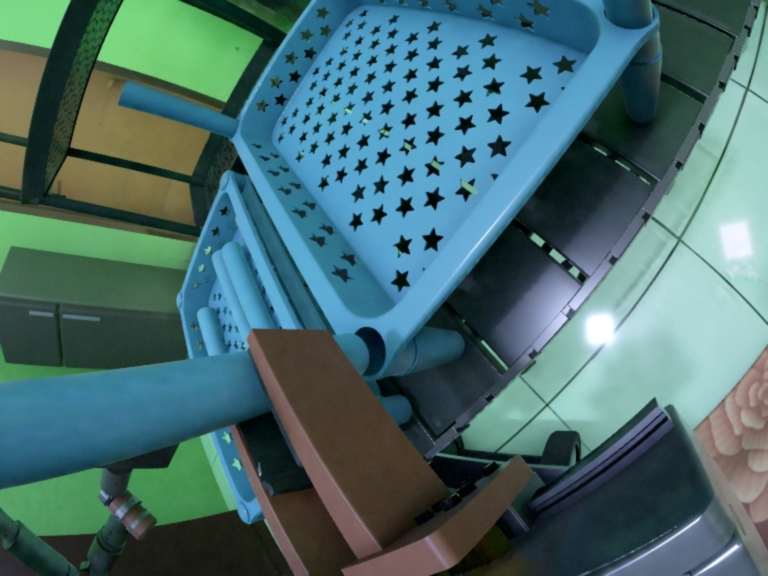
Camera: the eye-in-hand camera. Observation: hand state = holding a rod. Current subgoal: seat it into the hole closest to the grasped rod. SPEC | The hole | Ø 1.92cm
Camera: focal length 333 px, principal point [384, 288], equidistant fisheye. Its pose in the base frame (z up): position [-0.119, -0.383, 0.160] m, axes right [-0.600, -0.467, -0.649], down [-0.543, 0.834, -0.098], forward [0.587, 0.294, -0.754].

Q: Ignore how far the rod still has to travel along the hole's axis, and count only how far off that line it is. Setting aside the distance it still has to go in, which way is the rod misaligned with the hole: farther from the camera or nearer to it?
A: Farther

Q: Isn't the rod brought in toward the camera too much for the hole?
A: No

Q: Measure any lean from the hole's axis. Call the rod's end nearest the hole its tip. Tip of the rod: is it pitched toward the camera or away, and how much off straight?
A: Away, 6°

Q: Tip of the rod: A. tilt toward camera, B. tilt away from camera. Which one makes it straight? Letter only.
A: A

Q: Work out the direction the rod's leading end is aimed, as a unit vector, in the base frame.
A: [0.18, -0.03, -0.98]

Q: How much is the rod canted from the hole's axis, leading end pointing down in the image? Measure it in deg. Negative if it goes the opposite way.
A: -8

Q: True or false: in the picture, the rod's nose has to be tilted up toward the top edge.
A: False

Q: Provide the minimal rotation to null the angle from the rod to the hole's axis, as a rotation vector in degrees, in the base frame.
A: [2, 10, 0]
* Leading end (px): [352, 354]
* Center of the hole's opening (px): [366, 351]
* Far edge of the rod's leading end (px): [335, 355]
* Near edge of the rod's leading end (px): [370, 353]
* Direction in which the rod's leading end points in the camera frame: [0.54, -0.03, 0.84]
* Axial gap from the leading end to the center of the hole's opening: 3.7 mm
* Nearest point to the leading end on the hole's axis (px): [359, 352]
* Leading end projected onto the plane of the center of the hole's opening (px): [359, 354]
